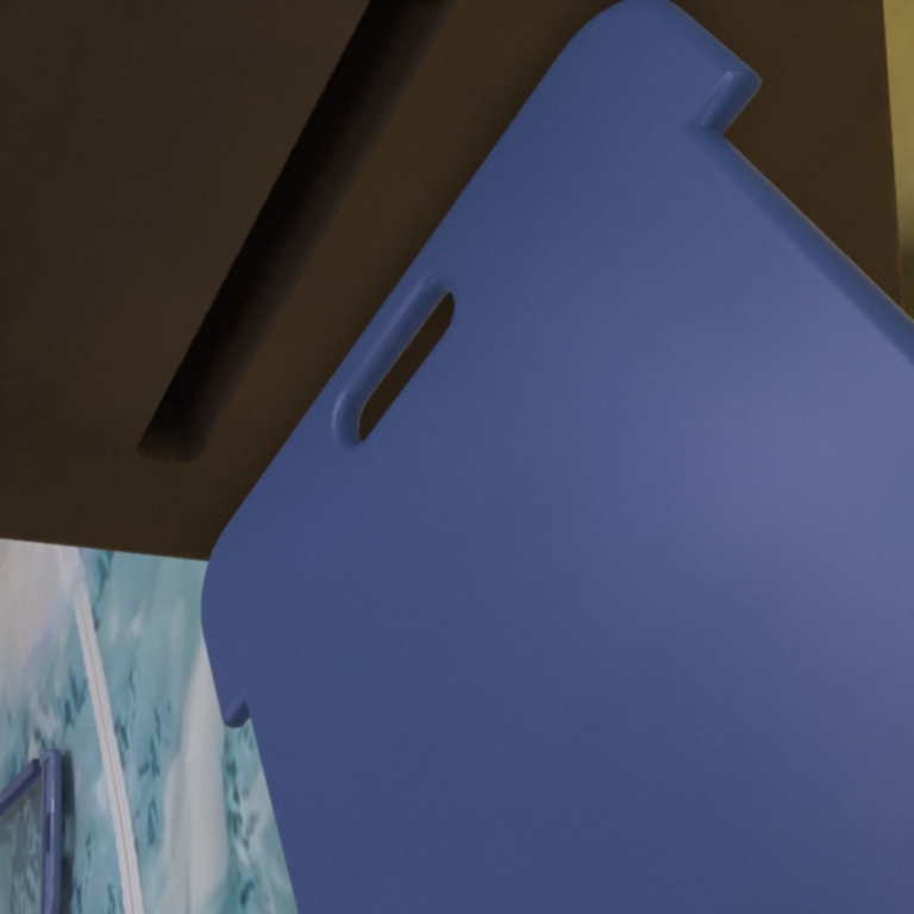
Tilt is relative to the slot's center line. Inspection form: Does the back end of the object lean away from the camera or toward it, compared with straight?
The back end leans 2° toward the camera.

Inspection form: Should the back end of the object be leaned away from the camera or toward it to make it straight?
The back end should be leaned 2° away from the camera.

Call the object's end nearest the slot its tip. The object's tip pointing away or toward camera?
away

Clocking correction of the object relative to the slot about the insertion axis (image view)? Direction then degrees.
CCW 4 deg

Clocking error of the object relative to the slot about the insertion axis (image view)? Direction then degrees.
CW 4 deg

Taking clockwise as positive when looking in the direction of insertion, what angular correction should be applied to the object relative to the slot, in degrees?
-4°

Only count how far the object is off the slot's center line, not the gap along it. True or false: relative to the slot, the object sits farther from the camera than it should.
True
